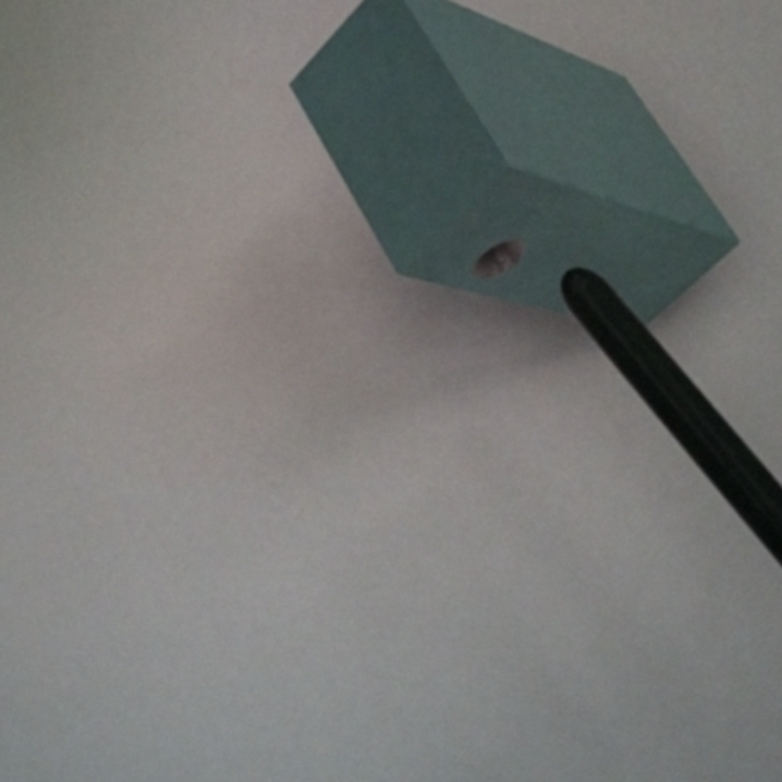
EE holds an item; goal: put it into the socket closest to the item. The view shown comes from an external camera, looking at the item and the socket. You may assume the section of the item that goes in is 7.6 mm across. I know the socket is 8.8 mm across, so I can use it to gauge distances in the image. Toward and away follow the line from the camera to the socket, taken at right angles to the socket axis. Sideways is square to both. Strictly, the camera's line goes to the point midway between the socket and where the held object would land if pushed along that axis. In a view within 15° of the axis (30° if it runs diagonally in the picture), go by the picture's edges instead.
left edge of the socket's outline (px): (475, 273)
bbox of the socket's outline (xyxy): [474, 241, 522, 277]
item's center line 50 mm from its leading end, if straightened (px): (733, 533)
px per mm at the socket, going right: 6.2
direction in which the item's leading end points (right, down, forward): [-0.49, -0.71, 0.51]
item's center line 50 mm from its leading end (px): (765, 507)
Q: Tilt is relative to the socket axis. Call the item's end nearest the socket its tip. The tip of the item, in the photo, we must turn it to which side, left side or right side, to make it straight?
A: right
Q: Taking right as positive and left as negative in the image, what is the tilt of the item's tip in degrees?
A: -7°
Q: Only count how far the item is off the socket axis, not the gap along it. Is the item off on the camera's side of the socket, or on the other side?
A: the camera's side
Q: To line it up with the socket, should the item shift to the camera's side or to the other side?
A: the other side
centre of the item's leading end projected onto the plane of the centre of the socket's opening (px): (534, 219)
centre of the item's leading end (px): (567, 272)
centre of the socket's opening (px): (498, 259)
